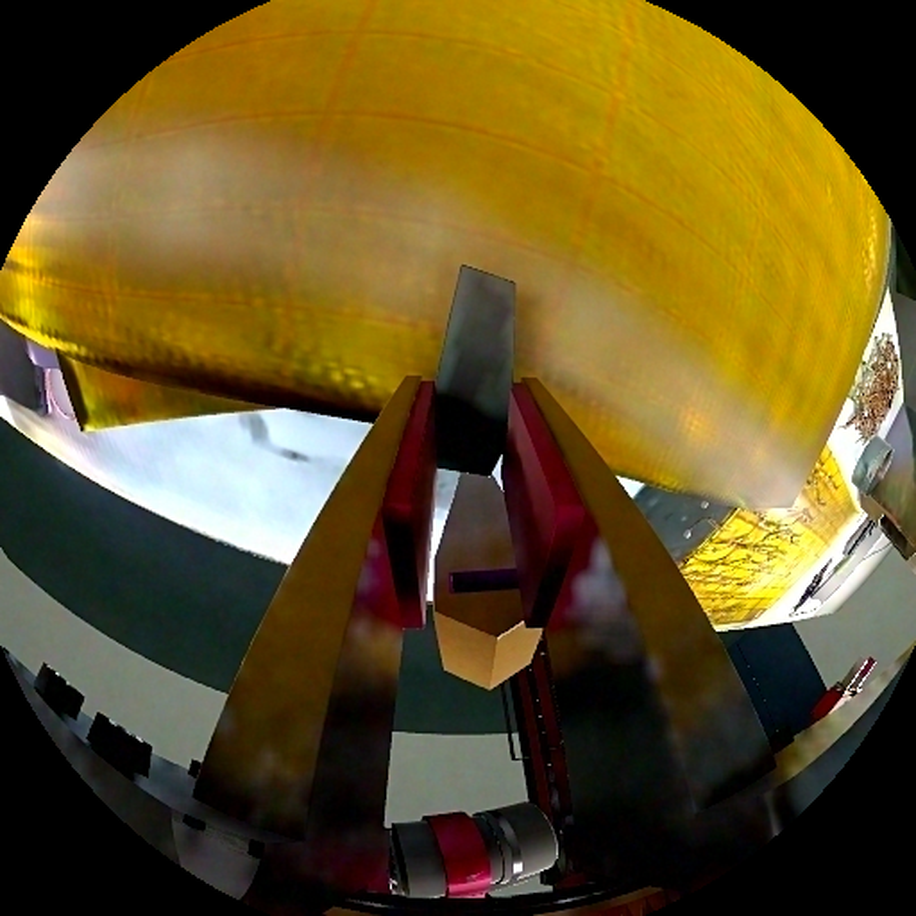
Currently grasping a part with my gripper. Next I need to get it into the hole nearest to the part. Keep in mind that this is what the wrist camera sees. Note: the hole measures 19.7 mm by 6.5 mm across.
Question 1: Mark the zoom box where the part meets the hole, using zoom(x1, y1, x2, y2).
zoom(240, 190, 770, 720)
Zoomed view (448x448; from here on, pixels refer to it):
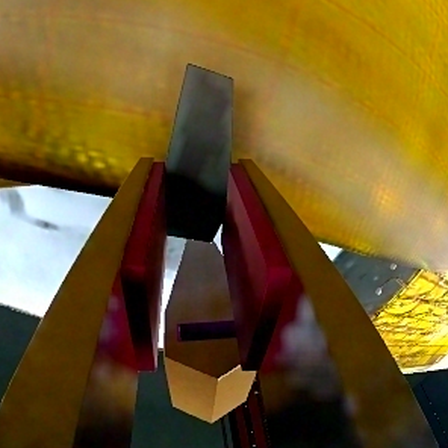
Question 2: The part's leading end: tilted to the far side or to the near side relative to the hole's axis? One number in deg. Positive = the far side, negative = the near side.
-5
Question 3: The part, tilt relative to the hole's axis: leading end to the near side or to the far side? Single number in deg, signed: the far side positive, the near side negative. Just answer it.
-5
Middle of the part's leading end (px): (194, 240)
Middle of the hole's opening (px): (211, 330)
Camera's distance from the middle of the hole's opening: 9.1 cm
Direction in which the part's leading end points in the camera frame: [-0.04, 0.87, 0.50]
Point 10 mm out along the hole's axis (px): (213, 310)
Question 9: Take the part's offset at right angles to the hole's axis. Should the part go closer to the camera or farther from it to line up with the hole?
Closer
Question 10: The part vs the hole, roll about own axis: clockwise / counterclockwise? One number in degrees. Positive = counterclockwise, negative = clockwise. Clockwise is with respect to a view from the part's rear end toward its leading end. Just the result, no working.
-1
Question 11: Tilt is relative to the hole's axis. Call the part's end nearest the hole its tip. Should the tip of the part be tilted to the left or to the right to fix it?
The tip should be tilted to the right.
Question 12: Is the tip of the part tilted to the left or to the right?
The tip is tilted to the left.
